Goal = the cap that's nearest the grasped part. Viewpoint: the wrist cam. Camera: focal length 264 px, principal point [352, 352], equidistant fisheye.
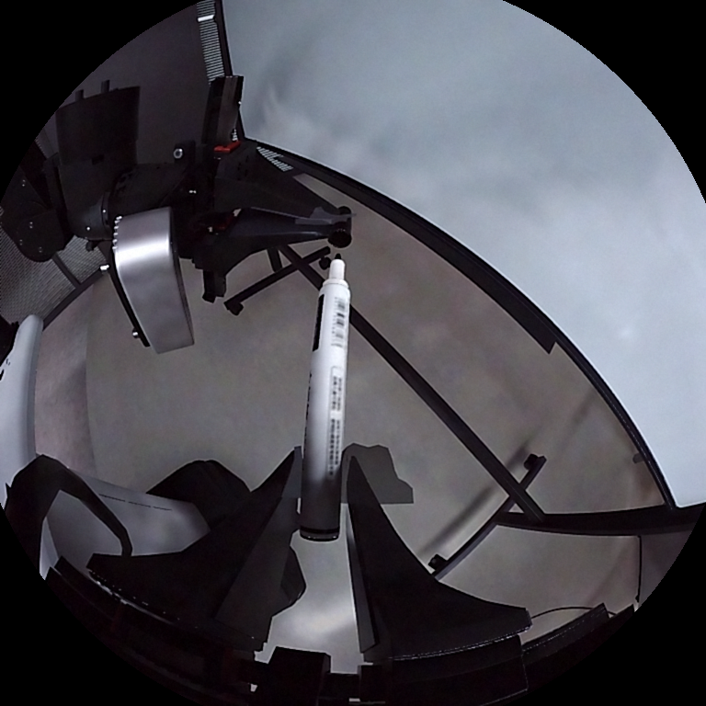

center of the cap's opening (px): [340, 239]
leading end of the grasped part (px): [338, 253]
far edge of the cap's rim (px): [339, 246]
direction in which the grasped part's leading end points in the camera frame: [0.04, -0.92, 0.39]
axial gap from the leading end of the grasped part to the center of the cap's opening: 20 mm
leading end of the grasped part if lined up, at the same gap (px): [337, 258]
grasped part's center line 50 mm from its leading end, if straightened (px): [330, 323]
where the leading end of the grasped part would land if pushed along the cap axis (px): [340, 234]
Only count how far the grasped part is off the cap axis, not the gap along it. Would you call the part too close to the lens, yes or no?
Yes
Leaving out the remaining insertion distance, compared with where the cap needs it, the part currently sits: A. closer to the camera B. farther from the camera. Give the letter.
A
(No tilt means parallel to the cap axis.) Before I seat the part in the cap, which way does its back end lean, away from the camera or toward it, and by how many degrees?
Away from the camera, by 9.7 degrees.
